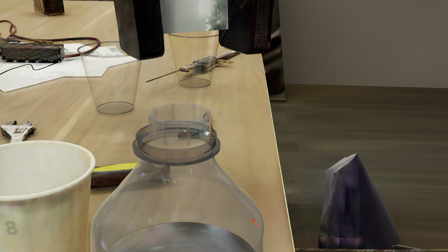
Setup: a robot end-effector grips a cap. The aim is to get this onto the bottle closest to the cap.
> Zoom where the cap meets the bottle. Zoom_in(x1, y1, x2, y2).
zoom_in(10, 0, 240, 230)
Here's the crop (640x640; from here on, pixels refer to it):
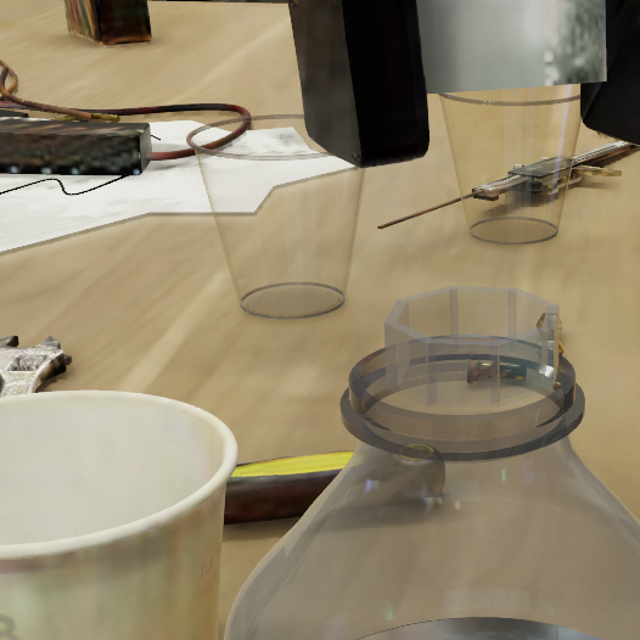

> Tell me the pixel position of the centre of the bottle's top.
[473, 314]

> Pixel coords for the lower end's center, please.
[489, 88]

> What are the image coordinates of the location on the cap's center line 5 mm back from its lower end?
[485, 42]

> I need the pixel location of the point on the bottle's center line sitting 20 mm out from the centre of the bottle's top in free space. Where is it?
[470, 149]

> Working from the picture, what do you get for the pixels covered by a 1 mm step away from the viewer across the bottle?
2.9

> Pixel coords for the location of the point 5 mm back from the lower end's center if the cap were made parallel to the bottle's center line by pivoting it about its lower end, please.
[488, 42]

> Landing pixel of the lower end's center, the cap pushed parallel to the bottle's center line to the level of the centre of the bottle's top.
[491, 324]

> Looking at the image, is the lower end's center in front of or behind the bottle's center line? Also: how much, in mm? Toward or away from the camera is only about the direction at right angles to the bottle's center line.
In front, 3.6 mm

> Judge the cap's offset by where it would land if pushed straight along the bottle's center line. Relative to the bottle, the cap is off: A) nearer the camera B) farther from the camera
A

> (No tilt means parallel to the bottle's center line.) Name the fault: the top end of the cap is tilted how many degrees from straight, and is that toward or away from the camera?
10.6 degrees away from the camera

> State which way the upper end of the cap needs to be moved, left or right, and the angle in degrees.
Right, 3.9 degrees

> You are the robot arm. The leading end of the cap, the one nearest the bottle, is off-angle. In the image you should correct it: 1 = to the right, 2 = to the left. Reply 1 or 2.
2
